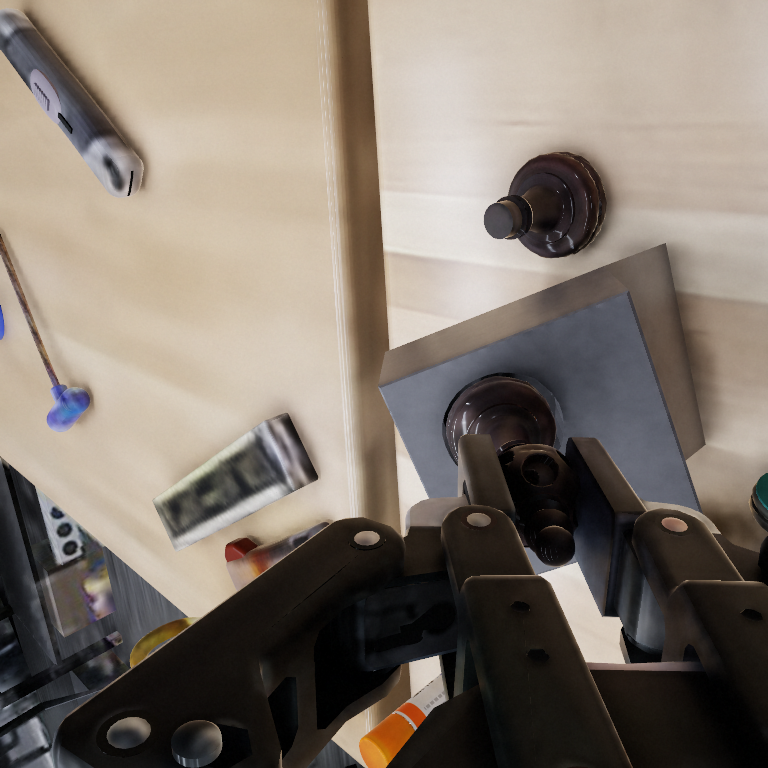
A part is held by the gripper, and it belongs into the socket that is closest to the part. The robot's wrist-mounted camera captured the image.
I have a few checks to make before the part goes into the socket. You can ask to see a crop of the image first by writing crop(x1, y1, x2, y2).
crop(270, 250, 660, 640)
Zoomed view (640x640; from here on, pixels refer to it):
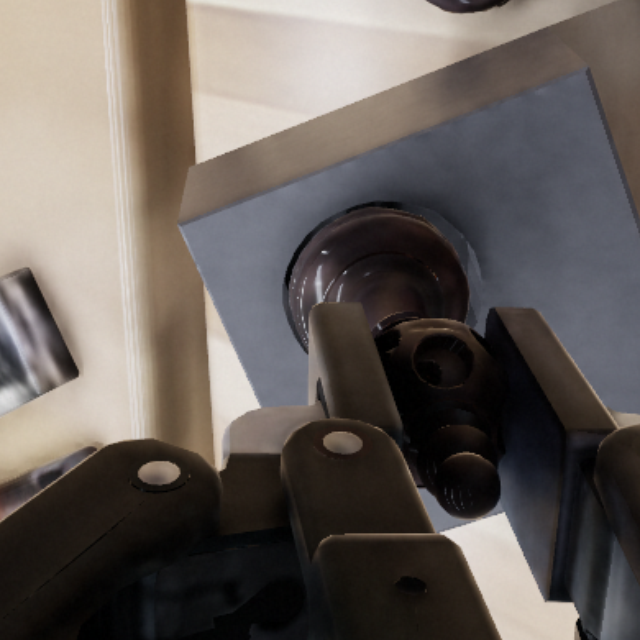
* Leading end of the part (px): [374, 288]
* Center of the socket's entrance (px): [382, 294]
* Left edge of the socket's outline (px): [283, 314]
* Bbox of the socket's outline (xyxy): [282, 200, 482, 384]
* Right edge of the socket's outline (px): [483, 274]
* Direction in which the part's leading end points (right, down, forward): [-0.03, -0.28, 0.96]
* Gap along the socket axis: 4.6 mm
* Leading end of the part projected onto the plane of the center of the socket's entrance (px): [372, 277]
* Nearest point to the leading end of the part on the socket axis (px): [384, 305]
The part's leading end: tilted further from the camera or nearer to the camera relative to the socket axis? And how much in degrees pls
Further, 2°
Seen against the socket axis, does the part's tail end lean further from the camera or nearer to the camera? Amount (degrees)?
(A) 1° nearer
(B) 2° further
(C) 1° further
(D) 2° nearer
D
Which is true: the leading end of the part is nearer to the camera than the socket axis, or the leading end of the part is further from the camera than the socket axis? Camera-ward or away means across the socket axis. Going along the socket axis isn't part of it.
Nearer
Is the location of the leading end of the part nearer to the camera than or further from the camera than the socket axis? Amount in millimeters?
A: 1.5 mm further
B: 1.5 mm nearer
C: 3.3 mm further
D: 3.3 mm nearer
D
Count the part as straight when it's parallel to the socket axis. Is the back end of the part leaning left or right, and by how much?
Right, 6°
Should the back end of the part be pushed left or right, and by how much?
Left, 6°
